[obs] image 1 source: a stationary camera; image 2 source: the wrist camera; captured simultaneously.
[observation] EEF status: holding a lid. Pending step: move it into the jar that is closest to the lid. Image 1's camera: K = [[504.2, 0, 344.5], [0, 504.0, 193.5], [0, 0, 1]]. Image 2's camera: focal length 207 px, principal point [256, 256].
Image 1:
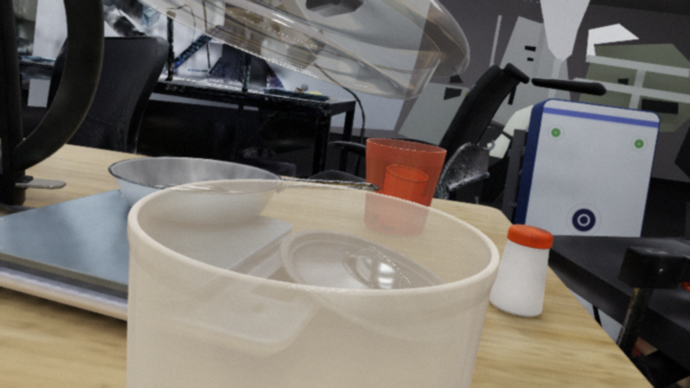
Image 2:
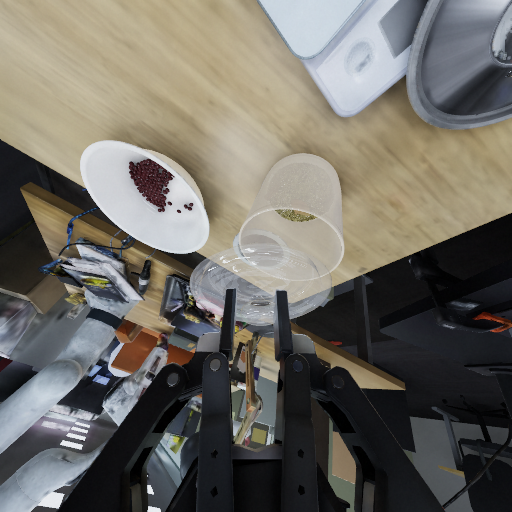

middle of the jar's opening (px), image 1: [319, 218]
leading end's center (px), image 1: [265, 45]
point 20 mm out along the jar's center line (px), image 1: [329, 139]
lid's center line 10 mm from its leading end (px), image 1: [279, 4]
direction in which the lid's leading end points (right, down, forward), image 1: [-0.34, 0.93, 0.10]
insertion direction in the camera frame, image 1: [-0.13, 0.97, 0.21]
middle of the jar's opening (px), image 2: [288, 250]
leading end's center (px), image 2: [260, 278]
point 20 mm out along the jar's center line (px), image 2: [284, 269]
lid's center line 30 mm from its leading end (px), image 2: [260, 319]
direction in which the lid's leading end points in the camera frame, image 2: [0.00, -0.77, 0.64]
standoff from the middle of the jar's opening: 4.01 cm
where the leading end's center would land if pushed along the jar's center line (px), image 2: [271, 239]
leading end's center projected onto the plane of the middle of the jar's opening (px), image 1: [250, 207]
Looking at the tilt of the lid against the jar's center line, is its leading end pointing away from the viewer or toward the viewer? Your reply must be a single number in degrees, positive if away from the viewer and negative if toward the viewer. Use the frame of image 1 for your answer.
-5
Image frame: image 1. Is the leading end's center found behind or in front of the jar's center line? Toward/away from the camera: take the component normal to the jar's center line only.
behind
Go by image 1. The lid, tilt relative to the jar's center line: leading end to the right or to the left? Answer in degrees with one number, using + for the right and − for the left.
-13
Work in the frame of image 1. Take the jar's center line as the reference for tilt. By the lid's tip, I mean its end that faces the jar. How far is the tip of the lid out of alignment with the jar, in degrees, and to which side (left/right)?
13 degrees, left
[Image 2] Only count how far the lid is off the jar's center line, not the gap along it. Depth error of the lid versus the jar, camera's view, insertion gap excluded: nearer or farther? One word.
nearer
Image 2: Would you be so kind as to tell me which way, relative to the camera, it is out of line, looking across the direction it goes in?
Toward the camera
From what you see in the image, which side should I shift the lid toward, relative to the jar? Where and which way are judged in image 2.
The right
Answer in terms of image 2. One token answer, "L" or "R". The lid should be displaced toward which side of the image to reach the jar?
R
